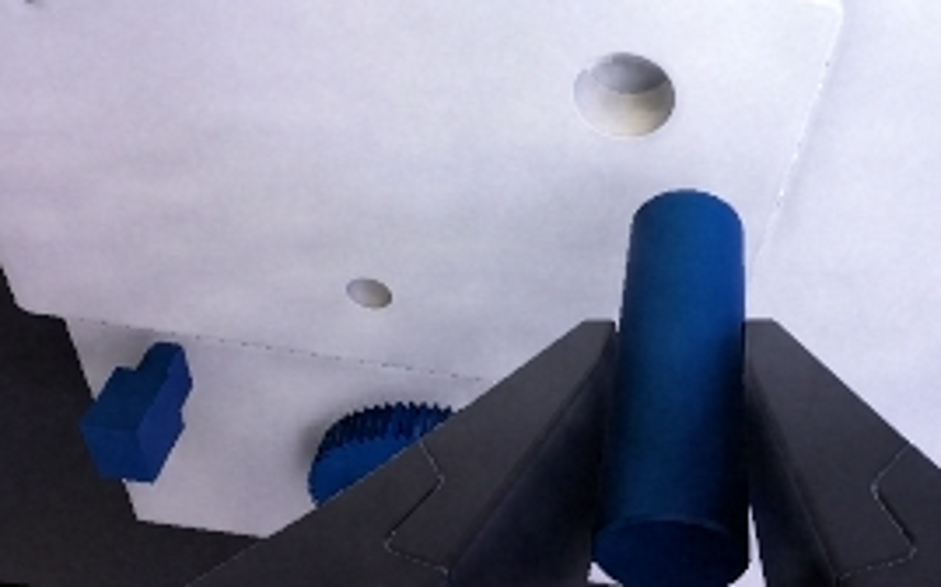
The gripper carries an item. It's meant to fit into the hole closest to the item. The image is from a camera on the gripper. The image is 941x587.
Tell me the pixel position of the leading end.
(687, 230)

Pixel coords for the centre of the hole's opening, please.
(624, 97)

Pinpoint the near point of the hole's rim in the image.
(626, 54)

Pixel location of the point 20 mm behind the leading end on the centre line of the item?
(681, 337)

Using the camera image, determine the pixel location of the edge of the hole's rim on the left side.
(573, 93)

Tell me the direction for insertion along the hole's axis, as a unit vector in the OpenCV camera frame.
[0.05, -0.63, 0.77]

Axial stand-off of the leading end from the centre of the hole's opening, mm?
28.9 mm

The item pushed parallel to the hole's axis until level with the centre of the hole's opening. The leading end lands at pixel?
(691, 114)

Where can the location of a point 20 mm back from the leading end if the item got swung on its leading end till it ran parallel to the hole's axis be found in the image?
(683, 338)

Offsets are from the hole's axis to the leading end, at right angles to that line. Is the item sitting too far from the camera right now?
Yes

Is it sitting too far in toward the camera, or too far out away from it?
Too far out away from it

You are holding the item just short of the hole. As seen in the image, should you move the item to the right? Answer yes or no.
No

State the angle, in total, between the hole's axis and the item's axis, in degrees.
1°
